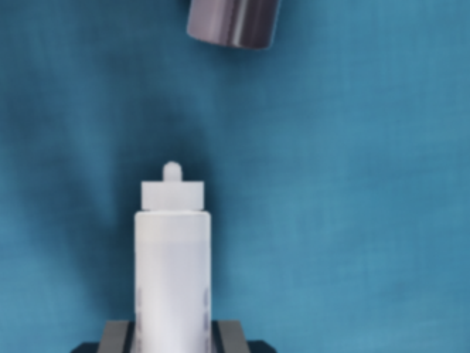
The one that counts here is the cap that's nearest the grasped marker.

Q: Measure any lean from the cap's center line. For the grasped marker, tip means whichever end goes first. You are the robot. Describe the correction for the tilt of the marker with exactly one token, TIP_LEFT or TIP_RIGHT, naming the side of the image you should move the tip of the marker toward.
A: TIP_RIGHT

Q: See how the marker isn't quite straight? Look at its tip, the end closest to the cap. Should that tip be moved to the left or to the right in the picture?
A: Right

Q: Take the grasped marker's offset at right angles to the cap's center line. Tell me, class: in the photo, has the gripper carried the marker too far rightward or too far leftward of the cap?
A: It has carried it too far leftward.

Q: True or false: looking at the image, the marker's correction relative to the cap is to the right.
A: True

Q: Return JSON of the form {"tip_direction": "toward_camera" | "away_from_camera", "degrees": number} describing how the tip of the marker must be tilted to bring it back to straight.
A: {"tip_direction": "toward_camera", "degrees": 20.8}

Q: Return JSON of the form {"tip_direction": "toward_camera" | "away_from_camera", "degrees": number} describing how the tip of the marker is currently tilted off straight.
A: {"tip_direction": "away_from_camera", "degrees": 20.8}

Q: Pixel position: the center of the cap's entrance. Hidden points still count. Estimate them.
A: [228, 40]

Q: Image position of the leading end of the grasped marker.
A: [172, 161]

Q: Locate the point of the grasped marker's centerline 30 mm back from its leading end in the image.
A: [173, 295]

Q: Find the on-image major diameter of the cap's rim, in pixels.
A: 73 px

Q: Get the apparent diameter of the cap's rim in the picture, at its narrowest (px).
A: 11 px

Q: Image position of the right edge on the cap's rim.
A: [264, 46]

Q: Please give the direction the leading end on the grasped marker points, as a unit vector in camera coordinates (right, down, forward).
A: [0.00, -1.00, -0.02]

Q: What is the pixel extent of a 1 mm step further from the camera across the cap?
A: 0.8

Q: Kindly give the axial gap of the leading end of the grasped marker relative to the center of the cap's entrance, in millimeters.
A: 28.6 mm

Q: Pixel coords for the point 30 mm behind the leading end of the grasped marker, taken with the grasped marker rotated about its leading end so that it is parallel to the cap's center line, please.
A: [153, 278]

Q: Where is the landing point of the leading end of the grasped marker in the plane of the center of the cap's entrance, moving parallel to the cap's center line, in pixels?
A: [193, 34]
